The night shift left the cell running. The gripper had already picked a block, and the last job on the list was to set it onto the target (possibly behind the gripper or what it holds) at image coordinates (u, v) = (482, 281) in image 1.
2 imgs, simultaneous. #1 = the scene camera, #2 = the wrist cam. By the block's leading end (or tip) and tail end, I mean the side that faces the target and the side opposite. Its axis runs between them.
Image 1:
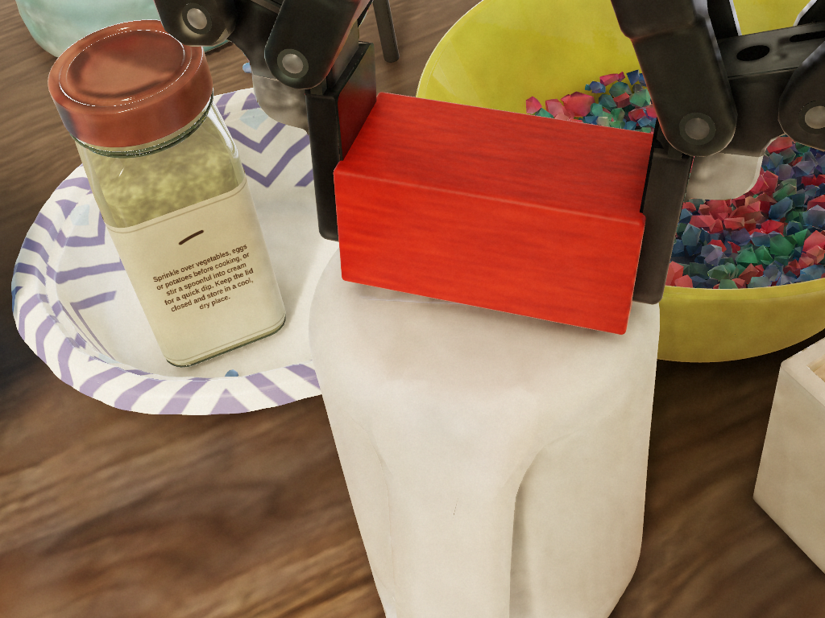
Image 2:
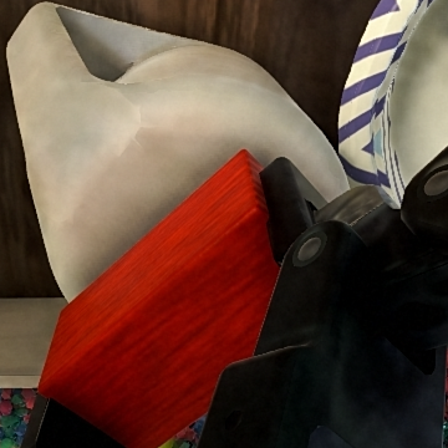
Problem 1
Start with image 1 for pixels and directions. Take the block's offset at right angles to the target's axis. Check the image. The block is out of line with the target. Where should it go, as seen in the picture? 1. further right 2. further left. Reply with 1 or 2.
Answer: 2
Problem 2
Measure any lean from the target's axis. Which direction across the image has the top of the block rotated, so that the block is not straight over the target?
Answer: Right
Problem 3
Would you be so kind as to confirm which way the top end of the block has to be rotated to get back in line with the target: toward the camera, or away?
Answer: Toward
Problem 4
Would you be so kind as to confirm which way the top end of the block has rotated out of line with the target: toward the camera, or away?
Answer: Away
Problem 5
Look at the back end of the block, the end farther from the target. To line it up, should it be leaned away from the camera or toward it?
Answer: Toward it
